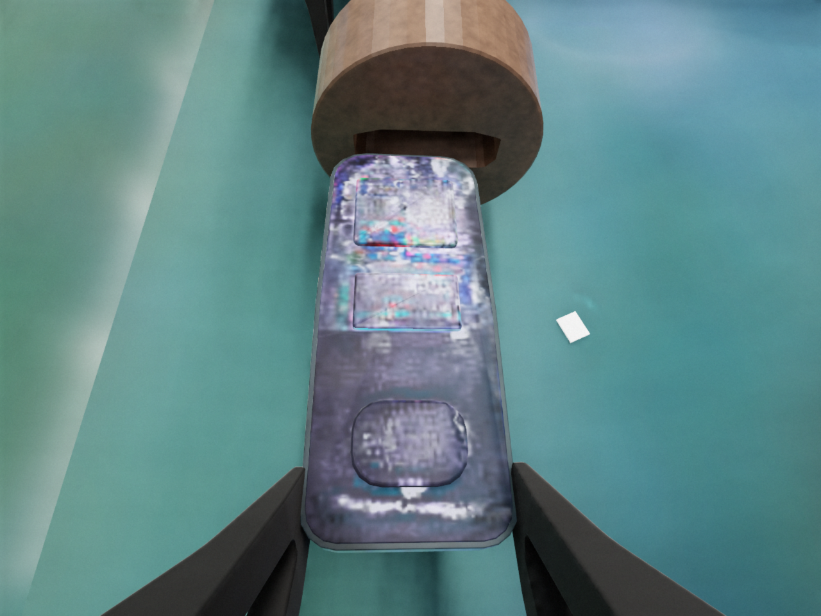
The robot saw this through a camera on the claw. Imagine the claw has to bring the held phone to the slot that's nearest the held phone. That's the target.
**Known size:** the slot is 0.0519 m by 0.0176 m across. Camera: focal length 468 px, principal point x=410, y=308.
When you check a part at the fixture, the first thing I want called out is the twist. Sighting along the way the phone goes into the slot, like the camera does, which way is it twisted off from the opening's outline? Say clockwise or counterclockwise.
clockwise

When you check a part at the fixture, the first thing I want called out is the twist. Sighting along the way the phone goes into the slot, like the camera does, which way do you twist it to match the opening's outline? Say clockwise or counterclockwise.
counterclockwise

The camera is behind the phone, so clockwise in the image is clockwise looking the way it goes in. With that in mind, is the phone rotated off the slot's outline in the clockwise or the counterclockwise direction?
It's rotated off in the clockwise direction.

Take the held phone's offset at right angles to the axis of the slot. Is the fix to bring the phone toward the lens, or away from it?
Away from the lens, 7 mm.

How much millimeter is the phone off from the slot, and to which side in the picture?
8 mm to the left

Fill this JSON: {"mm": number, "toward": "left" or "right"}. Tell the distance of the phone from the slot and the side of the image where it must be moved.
{"mm": 8, "toward": "right"}

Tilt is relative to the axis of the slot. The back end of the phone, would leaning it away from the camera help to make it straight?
Yes

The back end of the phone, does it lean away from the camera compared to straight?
No

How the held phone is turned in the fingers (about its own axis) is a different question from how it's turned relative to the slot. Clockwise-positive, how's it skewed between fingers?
+5°

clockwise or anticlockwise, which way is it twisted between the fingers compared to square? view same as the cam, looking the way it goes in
clockwise

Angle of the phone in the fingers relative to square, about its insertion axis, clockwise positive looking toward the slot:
+5°

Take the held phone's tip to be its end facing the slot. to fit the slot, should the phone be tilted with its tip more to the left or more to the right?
right

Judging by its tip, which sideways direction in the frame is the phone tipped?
Left

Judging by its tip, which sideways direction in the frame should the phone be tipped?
Right
